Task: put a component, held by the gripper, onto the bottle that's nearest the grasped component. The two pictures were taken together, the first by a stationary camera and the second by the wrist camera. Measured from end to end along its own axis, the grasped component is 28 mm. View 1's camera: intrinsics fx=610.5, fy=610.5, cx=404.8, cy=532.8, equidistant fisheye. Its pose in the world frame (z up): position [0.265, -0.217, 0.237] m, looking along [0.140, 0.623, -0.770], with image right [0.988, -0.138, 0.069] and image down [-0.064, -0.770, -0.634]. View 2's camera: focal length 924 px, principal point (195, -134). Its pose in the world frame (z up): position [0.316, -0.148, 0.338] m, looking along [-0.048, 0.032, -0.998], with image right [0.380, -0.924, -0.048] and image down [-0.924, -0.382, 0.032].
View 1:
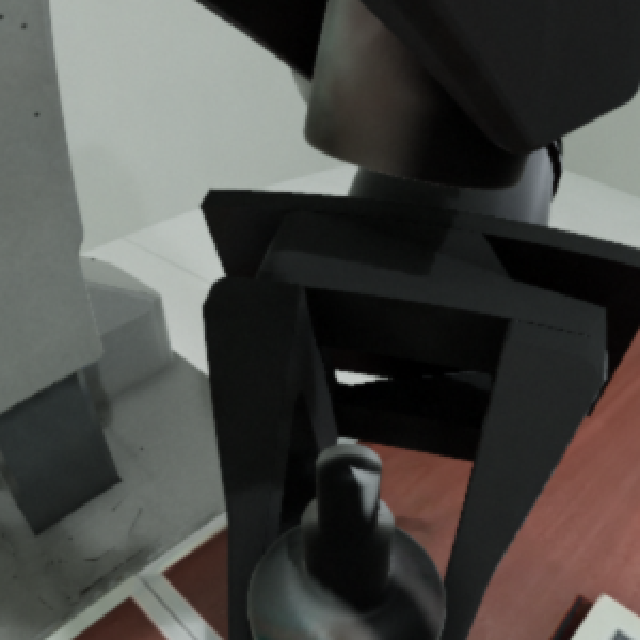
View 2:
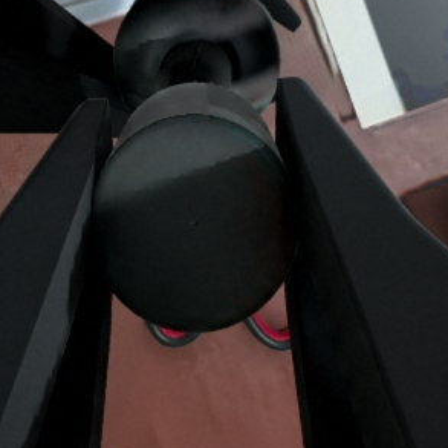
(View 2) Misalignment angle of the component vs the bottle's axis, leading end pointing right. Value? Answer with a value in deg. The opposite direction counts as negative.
-1
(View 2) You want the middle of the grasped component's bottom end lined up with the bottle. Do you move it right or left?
Left
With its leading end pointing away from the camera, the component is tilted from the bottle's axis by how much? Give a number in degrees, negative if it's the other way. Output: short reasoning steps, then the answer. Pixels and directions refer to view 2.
If it were straight, the component would be seen about 20° from end-on
It's seen about 11° from end-on
Its rear end leans 20 - 11 = 9° towards the camera, so its leading end points away from the camera
So: 9
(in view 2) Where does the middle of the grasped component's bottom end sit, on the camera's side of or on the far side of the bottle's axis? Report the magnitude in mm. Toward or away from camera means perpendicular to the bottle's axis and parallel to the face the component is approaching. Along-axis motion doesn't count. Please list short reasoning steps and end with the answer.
View 2: leading end at (196, 164), bottle at (189, 104)
View 1: leading end at (412, 155), bottle at (348, 465)
Let g be the gap along the axis, d the offset away from view 2's camera, and s the offset to the right in view 2
s ≈ 2.3 mm
In view 2 it looks 7.1 mm out along the axis: 0.28 g + 0.96 d - 0.02 s = 7.1
In view 1 it looks 29.6 mm out along the axis: 0.72 g - 0.21 d - 0.67 s = 29.6
Solving: g = 41.9 mm, d = -4.8 mm
So: Camera's side, 4.8 mm
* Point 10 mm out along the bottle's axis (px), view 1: (348, 407)
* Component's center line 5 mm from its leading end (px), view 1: (424, 106)
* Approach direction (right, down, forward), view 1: [-0.07, 0.63, 0.77]
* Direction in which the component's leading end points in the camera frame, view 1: [-0.21, 0.65, 0.73]
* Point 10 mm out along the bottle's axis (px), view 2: (186, 122)
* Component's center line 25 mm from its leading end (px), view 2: (194, 215)
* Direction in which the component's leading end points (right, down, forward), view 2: [0.01, 0.12, 0.99]
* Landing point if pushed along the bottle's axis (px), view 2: (207, 79)
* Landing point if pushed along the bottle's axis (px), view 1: (388, 469)
